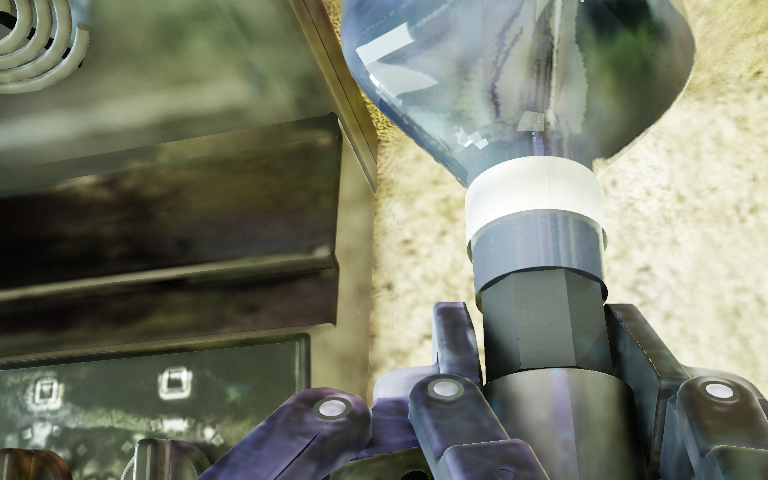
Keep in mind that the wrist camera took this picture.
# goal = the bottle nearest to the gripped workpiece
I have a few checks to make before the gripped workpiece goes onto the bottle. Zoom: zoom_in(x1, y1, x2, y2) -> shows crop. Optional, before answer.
zoom_in(440, 250, 670, 480)
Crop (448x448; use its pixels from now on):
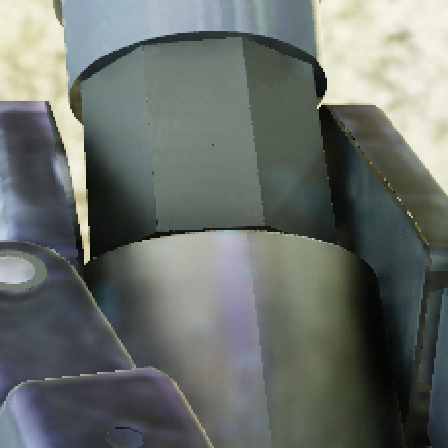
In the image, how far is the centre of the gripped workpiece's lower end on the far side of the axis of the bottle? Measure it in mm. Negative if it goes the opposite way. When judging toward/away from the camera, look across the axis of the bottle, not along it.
-3
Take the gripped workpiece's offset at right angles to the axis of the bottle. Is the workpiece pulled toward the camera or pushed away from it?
pulled
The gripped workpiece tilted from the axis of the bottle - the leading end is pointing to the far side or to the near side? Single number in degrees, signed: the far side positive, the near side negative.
+2
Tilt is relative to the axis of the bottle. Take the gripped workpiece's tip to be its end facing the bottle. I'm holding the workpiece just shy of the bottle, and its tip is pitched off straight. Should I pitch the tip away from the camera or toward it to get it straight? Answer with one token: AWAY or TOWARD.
TOWARD
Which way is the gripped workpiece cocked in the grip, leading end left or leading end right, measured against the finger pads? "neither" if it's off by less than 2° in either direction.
neither
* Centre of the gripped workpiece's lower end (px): (214, 294)
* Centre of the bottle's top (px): (213, 274)
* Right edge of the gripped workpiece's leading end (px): (379, 285)
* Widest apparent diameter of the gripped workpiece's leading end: 323 px
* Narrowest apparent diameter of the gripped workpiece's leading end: 120 px
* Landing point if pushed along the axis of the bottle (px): (211, 263)
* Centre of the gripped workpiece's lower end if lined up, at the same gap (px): (216, 305)
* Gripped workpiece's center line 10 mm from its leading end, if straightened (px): (224, 392)
